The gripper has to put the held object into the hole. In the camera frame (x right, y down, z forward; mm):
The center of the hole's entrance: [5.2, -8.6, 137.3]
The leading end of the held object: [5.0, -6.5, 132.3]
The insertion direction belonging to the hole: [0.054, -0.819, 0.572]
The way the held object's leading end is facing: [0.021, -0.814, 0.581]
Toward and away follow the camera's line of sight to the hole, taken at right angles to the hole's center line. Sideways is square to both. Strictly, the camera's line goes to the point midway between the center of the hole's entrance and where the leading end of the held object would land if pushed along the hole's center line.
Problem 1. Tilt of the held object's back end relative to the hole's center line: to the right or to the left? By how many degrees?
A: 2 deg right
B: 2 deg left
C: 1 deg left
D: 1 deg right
A

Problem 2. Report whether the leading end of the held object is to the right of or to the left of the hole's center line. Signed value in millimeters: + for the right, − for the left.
0

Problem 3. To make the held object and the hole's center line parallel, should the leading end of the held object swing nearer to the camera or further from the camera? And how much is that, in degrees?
1 deg nearer

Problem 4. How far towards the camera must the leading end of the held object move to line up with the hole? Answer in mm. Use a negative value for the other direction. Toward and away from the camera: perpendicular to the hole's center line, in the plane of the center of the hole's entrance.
-3
